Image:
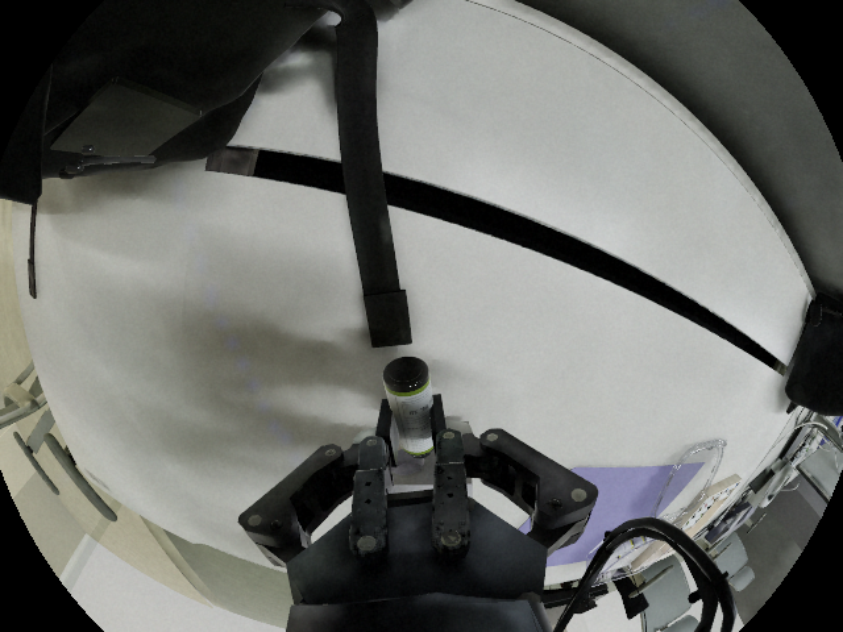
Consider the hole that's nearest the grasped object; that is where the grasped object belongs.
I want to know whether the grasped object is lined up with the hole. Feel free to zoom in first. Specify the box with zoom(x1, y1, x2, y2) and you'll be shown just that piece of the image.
zoom(330, 310, 510, 490)
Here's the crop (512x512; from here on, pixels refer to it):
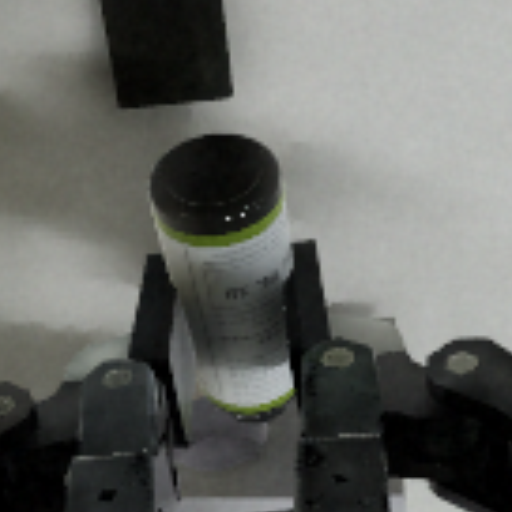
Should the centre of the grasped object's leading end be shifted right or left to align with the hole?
Left
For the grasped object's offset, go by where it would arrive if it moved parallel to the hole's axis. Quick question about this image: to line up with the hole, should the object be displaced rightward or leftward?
It should be displaced leftward.
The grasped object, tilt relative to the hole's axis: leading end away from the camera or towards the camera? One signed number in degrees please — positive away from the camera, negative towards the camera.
10
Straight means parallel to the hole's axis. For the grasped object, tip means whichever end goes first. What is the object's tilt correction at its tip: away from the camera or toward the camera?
The tip needs 10° toward the camera.
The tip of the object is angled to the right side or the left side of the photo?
It is angled to the right side.
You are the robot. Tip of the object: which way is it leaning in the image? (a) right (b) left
a
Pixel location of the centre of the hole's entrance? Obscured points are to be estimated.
(215,431)
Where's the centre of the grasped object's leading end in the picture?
(256,395)
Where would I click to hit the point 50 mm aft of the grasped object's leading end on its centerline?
(227,248)
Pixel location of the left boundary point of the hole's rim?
(162,439)
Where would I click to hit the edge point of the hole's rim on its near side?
(221,469)
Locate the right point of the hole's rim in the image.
(267,421)
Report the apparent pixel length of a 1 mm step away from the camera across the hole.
3.0
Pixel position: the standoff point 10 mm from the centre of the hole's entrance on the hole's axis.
(208,402)
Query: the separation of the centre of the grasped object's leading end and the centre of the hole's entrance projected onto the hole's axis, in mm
9.6 mm
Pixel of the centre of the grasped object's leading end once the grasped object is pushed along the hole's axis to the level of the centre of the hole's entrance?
(260,422)
